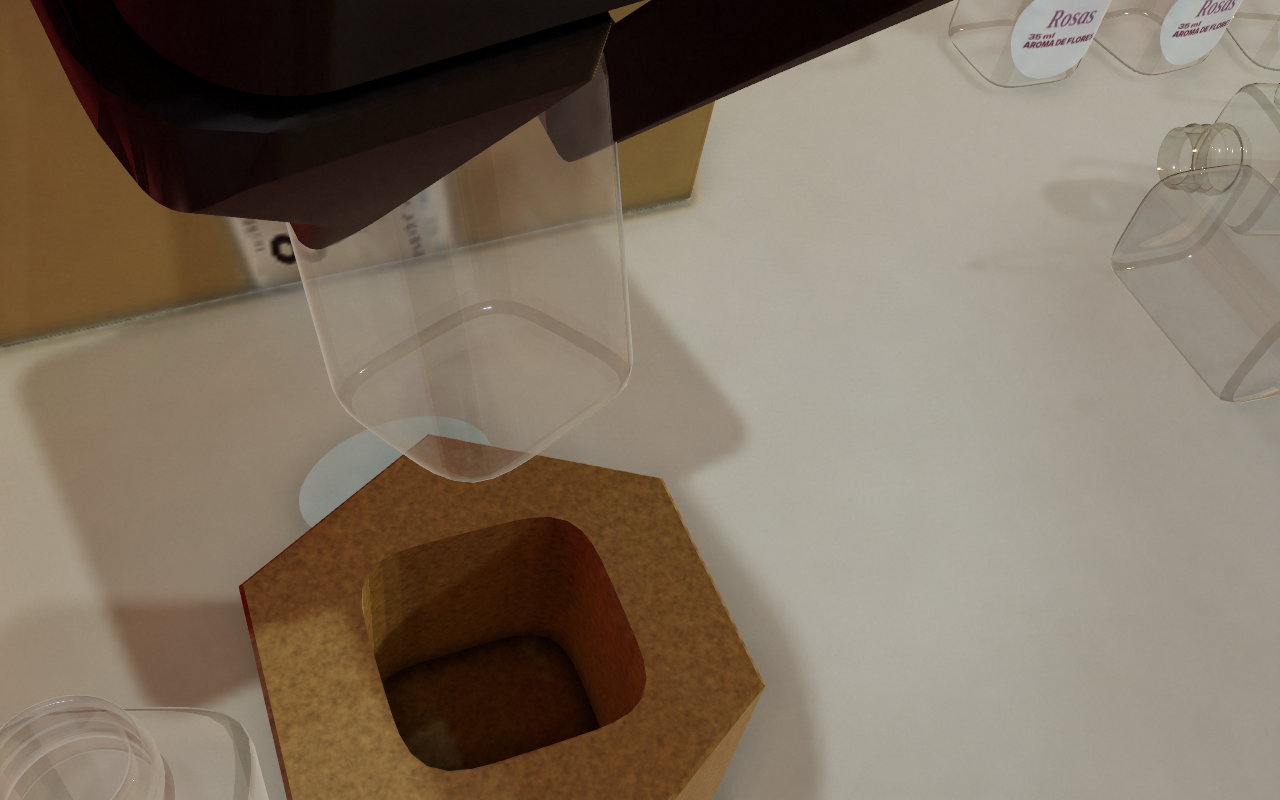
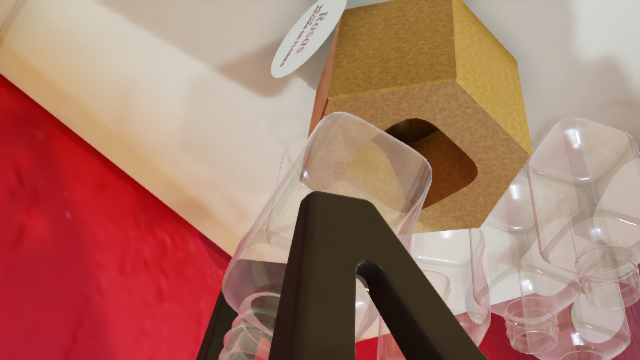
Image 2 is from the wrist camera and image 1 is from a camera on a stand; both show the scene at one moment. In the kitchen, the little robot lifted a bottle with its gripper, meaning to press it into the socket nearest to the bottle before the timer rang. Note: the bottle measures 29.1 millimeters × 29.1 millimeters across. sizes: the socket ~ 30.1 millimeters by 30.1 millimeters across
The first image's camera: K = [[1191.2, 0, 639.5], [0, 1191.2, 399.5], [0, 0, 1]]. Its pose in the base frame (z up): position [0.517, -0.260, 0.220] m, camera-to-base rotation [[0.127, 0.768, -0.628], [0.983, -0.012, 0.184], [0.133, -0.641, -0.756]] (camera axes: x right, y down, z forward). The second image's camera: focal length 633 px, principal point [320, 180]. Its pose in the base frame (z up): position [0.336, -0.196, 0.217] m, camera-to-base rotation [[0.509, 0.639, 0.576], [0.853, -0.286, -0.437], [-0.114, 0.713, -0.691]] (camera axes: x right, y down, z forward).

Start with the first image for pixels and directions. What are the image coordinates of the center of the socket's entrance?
[503, 633]
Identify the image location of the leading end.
[486, 394]
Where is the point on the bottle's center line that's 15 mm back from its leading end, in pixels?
[467, 288]
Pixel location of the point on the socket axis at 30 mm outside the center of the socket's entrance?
[516, 486]
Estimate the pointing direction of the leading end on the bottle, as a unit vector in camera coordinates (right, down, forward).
[0.06, 0.78, 0.63]
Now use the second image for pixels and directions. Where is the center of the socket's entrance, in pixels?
[410, 169]
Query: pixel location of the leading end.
[363, 169]
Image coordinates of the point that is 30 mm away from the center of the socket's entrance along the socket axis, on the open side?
[408, 256]
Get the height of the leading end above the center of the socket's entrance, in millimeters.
19.1 mm
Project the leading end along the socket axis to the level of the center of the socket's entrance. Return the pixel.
[368, 117]
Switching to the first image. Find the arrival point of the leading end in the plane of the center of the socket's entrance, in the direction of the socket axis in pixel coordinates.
[481, 488]
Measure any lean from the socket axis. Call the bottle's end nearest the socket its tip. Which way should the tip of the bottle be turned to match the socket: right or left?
Left
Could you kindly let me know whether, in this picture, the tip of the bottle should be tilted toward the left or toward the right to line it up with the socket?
The tip should be tilted toward the left.
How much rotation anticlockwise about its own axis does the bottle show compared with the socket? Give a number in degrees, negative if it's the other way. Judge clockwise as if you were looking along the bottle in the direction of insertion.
23
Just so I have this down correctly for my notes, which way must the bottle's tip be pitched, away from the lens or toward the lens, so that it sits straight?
Away
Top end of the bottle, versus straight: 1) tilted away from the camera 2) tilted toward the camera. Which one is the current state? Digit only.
1
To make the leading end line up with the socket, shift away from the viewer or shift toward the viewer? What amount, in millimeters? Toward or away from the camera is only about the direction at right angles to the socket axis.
toward, 21.0 mm
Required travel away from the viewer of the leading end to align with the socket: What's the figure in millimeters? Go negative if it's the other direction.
-21.0
